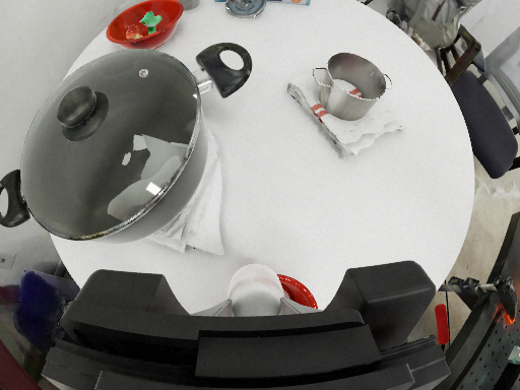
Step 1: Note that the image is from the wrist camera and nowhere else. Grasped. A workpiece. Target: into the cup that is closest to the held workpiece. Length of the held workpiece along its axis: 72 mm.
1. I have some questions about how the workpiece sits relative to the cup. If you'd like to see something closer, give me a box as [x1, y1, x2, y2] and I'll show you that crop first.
[130, 110, 410, 390]
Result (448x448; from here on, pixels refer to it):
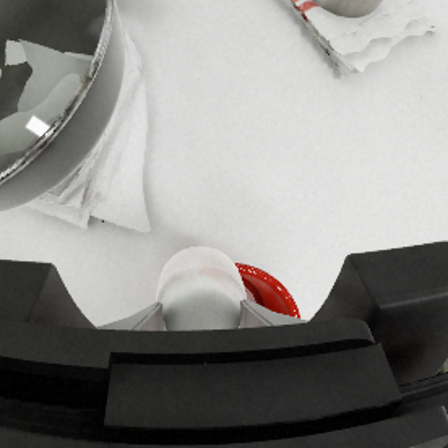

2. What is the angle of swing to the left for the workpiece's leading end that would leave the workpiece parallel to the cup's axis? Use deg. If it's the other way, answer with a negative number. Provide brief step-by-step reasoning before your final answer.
Leading end at (200, 285)
50 mm back along its center line: (202, 318)
If it were straight, that would be at (205, 295)
The difference has a component of 2.6 px to the left
At about 2.33 px/mm, that's 2.6 / 2.33 = 1.1 mm
Its tail end leans asin(1.1 / 50) = 1° that way, so its leading end points to the right
Answer: 1

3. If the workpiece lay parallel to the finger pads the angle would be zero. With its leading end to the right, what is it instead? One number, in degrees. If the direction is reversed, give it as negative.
-1

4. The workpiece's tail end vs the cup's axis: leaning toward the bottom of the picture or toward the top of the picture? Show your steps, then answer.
Leading end at (200, 285)
50 mm back along its center line: (202, 318)
If it were straight, that would be at (205, 295)
The difference has a component of 23.5 px toward the bottom of the picture
At about 2.24 px/mm, that's 23.5 / 2.24 = 10.5 mm
Its tail end leans asin(10.5 / 50) = 12° that way, so its leading end points toward the top of the picture
Answer: Down

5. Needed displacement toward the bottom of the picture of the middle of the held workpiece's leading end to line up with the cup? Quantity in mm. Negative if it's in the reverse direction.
33.6
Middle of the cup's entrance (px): (229, 337)
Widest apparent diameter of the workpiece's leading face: 81 px
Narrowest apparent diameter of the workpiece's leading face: 76 px
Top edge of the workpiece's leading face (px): (200, 246)
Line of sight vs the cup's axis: 14°
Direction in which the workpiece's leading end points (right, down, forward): [-0.04, 0.08, 1.00]
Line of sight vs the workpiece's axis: 17°

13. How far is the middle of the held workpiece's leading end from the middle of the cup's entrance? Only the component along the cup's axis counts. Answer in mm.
Unclear when looking along the axis: probably 3 to 28 mm. A side view would settle it.
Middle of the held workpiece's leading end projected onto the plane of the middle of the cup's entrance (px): (199, 283)
